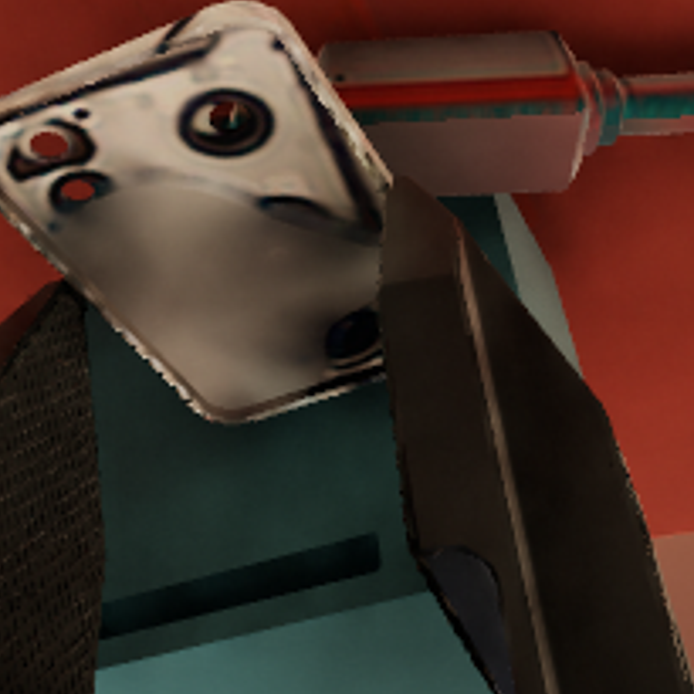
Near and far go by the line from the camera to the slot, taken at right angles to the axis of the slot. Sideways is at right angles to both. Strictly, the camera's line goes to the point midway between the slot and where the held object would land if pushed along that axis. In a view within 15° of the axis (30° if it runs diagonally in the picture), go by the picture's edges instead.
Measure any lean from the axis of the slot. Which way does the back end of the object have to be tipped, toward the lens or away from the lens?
Away from the lens
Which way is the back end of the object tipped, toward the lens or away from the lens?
Toward the lens
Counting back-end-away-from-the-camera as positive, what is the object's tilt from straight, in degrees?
-2 degrees
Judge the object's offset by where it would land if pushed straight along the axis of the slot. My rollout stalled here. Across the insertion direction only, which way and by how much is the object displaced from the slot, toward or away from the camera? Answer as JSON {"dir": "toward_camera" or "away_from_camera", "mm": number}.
{"dir": "away_from_camera", "mm": 7}
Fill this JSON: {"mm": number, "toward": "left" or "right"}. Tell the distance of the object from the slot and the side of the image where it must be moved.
{"mm": 29, "toward": "left"}
